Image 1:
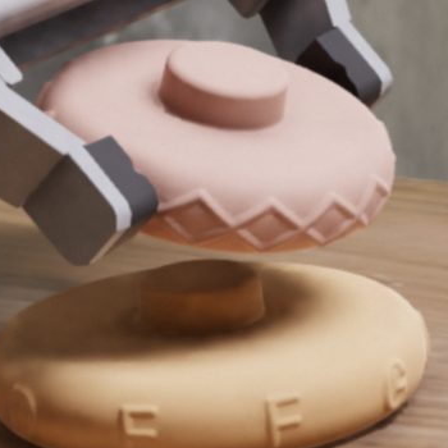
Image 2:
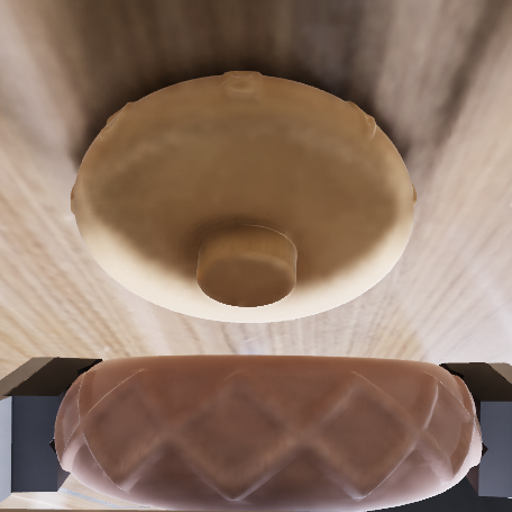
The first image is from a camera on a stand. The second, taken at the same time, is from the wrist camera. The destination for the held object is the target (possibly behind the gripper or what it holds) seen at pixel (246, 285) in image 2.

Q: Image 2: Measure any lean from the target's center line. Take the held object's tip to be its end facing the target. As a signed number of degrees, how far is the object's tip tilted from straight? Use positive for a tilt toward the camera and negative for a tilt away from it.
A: +18°
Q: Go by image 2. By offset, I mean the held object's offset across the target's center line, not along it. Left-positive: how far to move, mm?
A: 6.4 mm
